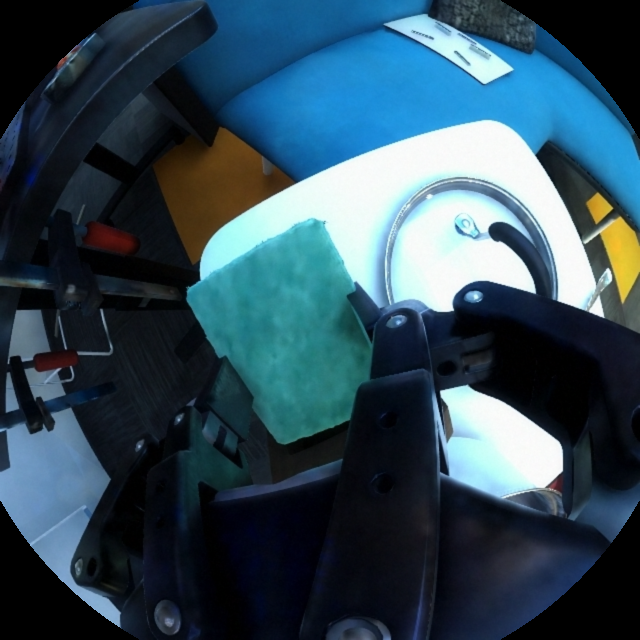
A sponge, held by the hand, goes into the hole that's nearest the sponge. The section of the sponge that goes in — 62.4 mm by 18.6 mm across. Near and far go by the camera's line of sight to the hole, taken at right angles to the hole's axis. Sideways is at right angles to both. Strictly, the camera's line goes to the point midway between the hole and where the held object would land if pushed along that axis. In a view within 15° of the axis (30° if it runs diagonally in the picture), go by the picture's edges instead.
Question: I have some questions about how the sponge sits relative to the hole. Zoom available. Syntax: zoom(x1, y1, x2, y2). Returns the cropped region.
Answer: zoom(140, 210, 520, 590)
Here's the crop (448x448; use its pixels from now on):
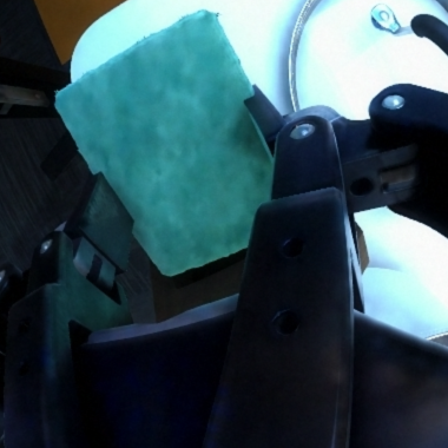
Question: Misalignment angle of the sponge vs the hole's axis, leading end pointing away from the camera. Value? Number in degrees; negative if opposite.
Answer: -17
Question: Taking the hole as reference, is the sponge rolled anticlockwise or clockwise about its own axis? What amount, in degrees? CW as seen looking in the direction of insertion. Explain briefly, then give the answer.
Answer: Across its leading end, its midline runs from [173, 267] to [300, 213]
Matched to the hole, that would run from [173, 269] to [299, 212]
So it's rolled about 3° clockwise
Final answer: 3° clockwise
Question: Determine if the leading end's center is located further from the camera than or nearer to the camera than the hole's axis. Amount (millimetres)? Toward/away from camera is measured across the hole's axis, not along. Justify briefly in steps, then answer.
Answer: Leading end at [235, 243], hole at [235, 241]
Gap along the axis ≈ 4.5 mm
Pushed straight in, it lands at [240, 248]
Its miss has a component of 7.6 px nearer to the camera
Scale that way ≈ 1.89 px/mm
Offset = 7.6 / 1.89 = 4.0 mm
Final answer: 4.0 mm nearer
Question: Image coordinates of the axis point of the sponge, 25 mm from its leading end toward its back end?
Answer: [206, 194]
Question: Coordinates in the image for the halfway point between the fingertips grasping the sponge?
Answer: [182, 144]
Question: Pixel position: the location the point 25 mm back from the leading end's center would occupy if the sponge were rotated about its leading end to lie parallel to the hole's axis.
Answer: [203, 211]
